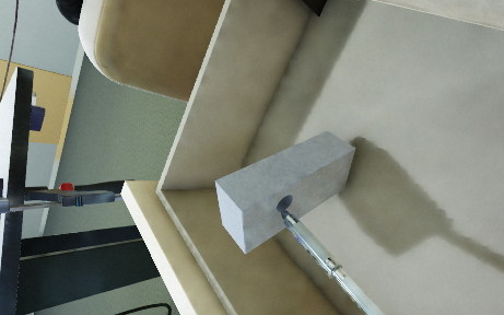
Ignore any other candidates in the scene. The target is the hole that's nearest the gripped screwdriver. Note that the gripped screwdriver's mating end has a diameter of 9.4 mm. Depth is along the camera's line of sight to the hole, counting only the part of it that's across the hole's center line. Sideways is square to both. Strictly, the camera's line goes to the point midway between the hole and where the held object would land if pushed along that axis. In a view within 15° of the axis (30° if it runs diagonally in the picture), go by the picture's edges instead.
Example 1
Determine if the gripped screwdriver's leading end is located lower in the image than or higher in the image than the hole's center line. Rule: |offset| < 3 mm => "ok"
lower
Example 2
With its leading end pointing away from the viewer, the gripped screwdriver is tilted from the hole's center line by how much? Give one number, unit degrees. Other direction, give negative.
12
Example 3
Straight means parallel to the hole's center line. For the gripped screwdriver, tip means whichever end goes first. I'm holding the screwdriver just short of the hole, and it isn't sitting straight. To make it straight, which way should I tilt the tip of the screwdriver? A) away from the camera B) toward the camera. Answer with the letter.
B
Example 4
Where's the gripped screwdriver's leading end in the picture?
(280, 210)
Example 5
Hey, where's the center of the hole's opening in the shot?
(284, 203)
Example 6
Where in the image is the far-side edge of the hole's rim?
(288, 207)
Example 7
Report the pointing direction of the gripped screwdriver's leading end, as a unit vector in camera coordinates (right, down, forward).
[-0.55, -0.43, 0.72]
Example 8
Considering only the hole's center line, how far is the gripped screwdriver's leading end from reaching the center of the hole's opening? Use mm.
2.6 mm
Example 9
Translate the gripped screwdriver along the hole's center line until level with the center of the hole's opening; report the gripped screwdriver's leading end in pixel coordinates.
(278, 207)
